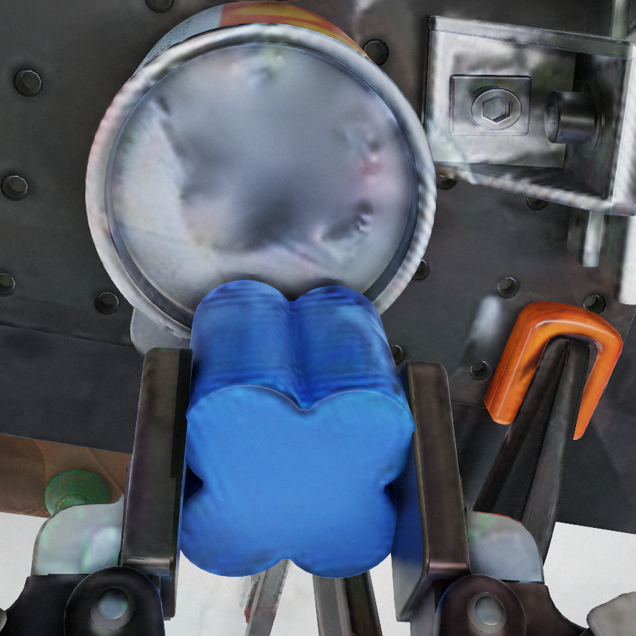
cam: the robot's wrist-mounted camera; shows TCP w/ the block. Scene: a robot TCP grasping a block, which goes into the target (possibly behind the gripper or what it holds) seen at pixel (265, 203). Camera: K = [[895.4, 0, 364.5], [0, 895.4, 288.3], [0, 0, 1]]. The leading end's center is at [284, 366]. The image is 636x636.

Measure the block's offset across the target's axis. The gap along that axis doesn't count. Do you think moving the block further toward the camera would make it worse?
No

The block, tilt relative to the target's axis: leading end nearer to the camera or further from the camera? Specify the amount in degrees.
0.7° nearer

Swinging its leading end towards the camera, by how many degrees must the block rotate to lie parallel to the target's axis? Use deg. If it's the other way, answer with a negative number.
-0.7

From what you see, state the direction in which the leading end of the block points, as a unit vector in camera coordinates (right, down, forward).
[-0.13, -0.40, 0.91]

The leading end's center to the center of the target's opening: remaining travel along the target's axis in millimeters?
1.2 mm

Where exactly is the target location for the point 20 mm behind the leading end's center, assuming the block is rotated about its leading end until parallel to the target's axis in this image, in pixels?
[289, 419]

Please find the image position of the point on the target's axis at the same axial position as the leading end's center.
[265, 205]

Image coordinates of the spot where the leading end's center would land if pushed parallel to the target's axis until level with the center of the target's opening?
[284, 364]
